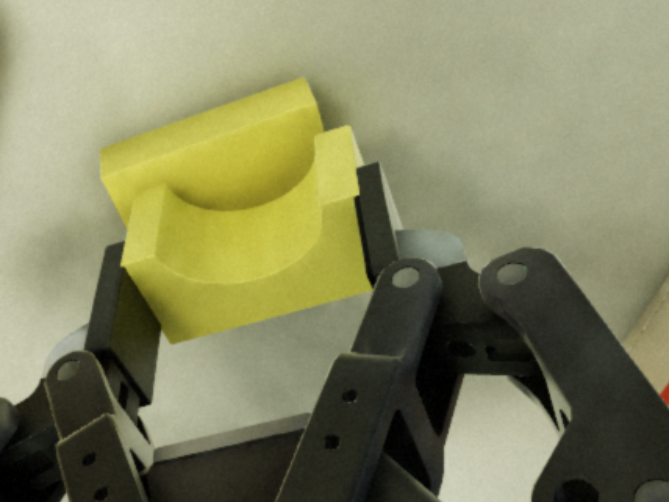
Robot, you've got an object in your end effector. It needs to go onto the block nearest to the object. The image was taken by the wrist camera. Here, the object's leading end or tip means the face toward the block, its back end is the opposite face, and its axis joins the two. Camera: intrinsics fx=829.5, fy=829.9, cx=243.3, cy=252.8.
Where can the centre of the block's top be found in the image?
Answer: (224, 183)

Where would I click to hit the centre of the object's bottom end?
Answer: (258, 202)

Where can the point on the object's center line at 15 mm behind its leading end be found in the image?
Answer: (258, 238)

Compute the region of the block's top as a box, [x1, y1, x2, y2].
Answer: [98, 101, 341, 257]

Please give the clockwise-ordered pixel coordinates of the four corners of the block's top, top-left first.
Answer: (98, 177), (317, 101), (341, 188), (140, 257)

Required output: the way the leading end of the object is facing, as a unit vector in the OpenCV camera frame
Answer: [0.02, -0.64, 0.77]

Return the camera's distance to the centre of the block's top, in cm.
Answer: 22.4 cm

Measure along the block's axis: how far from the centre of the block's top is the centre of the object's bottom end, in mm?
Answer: 7 mm

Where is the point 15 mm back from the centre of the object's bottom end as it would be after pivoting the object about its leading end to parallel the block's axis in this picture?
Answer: (268, 237)

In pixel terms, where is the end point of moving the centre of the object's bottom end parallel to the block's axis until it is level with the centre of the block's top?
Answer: (253, 187)

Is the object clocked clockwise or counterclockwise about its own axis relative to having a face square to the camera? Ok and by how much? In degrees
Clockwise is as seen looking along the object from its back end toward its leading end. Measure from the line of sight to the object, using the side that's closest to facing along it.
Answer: 21 deg counterclockwise

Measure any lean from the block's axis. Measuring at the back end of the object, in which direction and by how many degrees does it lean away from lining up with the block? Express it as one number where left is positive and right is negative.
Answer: +10°

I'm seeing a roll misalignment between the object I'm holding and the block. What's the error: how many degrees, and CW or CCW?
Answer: 5° CCW

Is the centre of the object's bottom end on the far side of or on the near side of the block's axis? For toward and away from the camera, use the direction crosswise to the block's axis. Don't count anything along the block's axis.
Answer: Far side

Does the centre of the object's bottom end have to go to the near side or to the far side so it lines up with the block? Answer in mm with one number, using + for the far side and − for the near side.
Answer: -4
